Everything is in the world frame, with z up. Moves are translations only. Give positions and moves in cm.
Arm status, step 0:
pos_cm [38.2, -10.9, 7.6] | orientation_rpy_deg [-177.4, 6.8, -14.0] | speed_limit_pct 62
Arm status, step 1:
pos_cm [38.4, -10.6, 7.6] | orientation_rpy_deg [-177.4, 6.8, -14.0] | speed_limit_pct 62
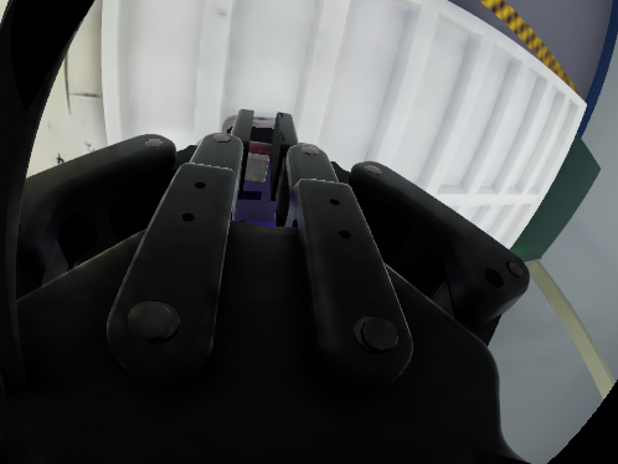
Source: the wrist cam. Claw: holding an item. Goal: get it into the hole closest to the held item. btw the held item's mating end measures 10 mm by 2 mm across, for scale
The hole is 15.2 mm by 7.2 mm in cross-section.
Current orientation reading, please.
[-177.4, 6.8, -14.0]
